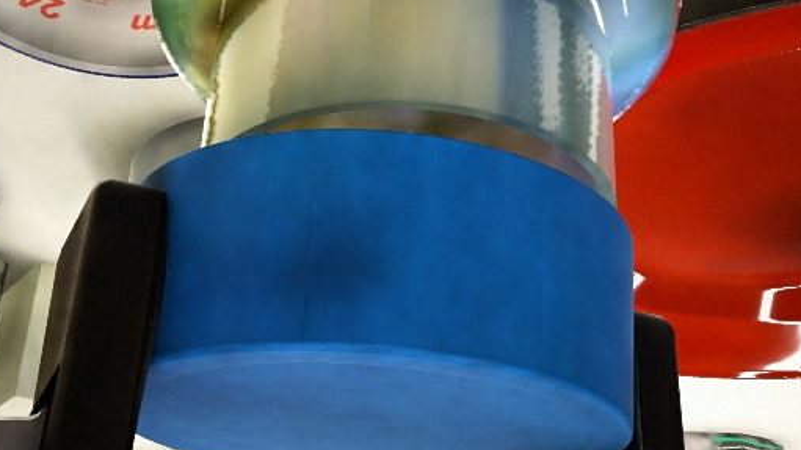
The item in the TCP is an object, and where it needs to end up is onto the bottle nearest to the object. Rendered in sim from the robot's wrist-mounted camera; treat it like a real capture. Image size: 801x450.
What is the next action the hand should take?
Tilt the object's tail end 3° closer to the camera, pivoting on its leading end. Move the object 3.0 mm right and 4.2 mm farther from the camera. Then guide it straight on.
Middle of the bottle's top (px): (405, 216)
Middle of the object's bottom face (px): (379, 247)
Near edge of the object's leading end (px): (382, 128)
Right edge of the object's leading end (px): (628, 264)
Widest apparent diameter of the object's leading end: 507 px
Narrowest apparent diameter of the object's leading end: 200 px
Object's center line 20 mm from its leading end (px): (367, 410)
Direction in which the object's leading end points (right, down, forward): [0.06, -0.92, 0.39]
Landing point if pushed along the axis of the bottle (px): (382, 199)
